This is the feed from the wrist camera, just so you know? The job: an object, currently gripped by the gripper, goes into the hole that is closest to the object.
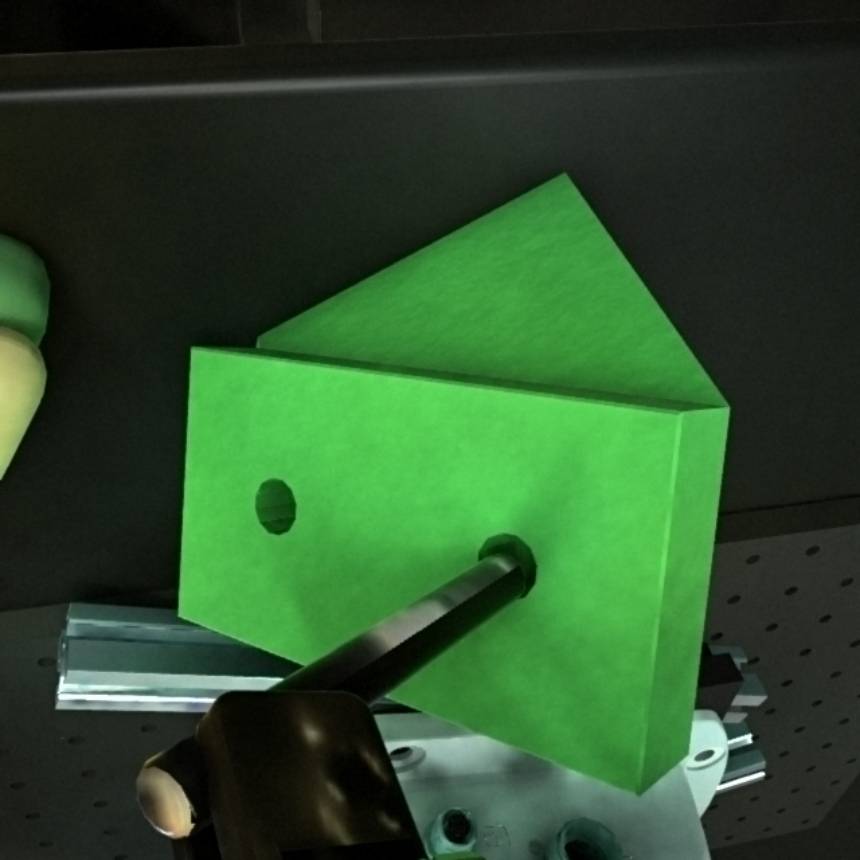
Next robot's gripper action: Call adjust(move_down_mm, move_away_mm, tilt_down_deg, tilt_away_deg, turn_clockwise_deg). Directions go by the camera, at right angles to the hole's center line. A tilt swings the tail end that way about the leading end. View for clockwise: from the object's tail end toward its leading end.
adjust(-1.6, 0.2, -8, 4, 0)
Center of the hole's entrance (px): (506, 567)
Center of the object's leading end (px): (506, 575)
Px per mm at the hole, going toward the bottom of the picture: 5.3
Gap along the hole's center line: 1 mm
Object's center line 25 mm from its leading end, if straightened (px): (427, 601)
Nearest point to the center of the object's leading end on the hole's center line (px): (503, 568)
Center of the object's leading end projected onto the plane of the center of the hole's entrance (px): (509, 574)
